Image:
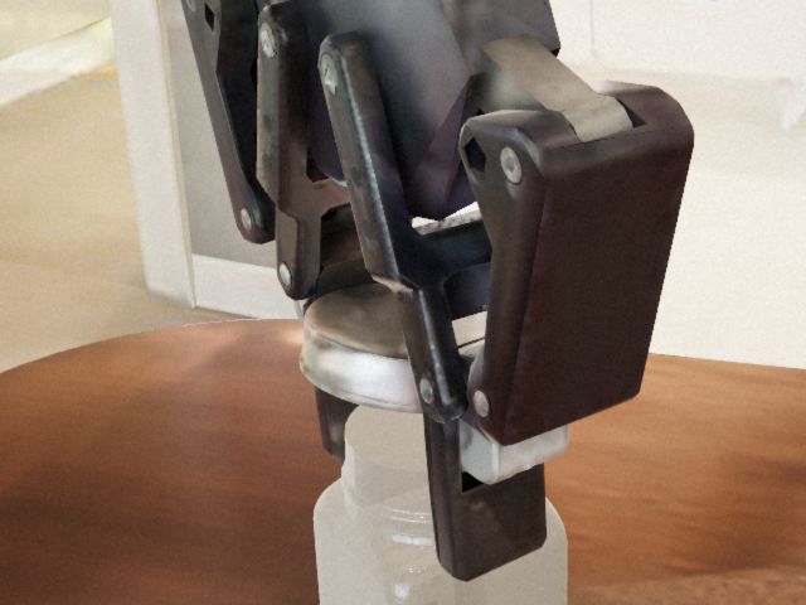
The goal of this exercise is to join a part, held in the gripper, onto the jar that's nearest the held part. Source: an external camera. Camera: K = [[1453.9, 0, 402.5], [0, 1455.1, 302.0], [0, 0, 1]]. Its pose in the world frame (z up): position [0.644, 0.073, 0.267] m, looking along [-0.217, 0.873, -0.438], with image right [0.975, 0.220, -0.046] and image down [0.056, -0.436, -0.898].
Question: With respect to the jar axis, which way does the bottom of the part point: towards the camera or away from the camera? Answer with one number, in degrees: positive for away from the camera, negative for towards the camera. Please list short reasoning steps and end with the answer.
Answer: Bottom at (414, 368)
10 mm back along its center line: (417, 321)
If it were straight, that would be at (411, 323)
The difference has a component of 2.4 px away from the camera
At about 2.3 px/mm, that's 2.4 / 2.3 = 1.0 mm
Its top leans asin(1.0 / 10) = 6° that way, so its bottom points towards the camera
Answer: -6
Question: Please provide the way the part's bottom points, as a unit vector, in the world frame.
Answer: [-0.08, -0.13, -0.99]
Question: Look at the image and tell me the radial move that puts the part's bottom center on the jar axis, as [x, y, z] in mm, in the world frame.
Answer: [2.4, 4.3, 0.0]
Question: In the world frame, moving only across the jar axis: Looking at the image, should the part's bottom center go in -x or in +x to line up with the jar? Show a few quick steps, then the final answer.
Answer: Move right ≈ 3.4 mm, along [0.97, 0.23, 0.00]
Move away from the camera ≈ 3.6 mm, along [-0.23, 0.97, 0.00]
x: 3.4 × 0.97 + 3.6 × -0.23 = 2.5 mm
Answer: +x
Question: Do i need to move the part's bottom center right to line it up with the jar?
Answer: yes
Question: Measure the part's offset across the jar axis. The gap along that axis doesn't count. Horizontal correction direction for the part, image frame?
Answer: right
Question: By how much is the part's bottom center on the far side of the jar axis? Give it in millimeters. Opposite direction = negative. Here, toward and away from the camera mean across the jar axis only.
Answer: -3.6
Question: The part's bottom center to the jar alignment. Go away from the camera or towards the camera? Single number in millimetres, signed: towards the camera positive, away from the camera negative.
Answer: -3.6
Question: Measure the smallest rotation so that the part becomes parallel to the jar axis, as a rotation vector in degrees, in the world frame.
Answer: [7, -5, 0]
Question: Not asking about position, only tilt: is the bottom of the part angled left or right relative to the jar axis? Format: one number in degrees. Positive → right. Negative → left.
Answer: -6
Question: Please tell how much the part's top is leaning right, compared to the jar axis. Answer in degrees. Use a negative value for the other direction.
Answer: 6
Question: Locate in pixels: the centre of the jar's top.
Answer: (433, 423)
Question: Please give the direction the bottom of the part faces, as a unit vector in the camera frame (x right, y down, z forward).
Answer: [-0.06, 0.94, 0.34]
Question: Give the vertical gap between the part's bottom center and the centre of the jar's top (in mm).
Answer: 15.0
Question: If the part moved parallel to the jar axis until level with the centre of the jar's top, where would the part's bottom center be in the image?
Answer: (417, 433)
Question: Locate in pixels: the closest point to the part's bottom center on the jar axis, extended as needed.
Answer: (430, 359)
